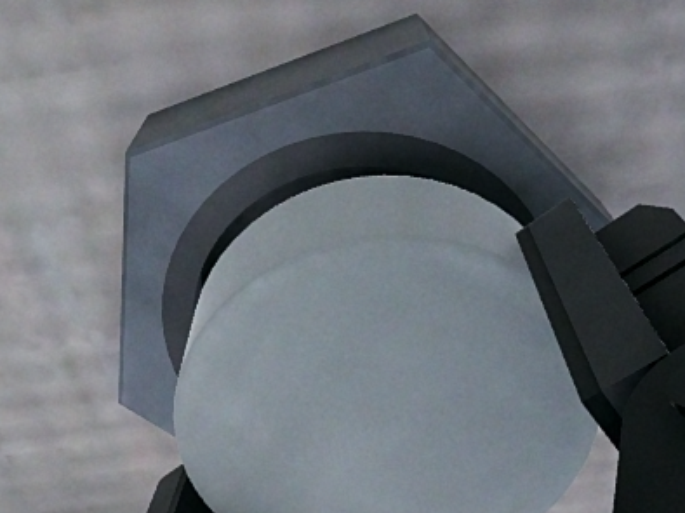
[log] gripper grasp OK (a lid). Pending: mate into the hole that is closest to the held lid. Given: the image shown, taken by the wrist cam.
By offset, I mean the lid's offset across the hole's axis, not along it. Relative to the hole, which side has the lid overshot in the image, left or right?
Right
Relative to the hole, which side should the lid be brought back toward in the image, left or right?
Left
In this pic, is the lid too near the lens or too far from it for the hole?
Too near
